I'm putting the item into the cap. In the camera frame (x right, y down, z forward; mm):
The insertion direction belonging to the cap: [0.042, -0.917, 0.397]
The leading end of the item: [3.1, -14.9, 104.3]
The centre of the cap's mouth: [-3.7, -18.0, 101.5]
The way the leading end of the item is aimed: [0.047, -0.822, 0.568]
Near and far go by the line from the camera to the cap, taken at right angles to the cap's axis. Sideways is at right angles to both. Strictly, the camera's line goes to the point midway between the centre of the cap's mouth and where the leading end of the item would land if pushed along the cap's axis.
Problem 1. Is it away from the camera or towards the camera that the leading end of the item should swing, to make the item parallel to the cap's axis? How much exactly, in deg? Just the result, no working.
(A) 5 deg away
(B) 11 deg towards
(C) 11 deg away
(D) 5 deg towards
B
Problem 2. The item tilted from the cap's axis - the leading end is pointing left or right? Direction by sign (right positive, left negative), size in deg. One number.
1
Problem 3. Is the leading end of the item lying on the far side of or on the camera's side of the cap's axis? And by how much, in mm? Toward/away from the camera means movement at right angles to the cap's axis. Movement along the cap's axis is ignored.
far side, 3.6 mm
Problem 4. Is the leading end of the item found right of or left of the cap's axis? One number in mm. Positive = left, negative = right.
-7.0
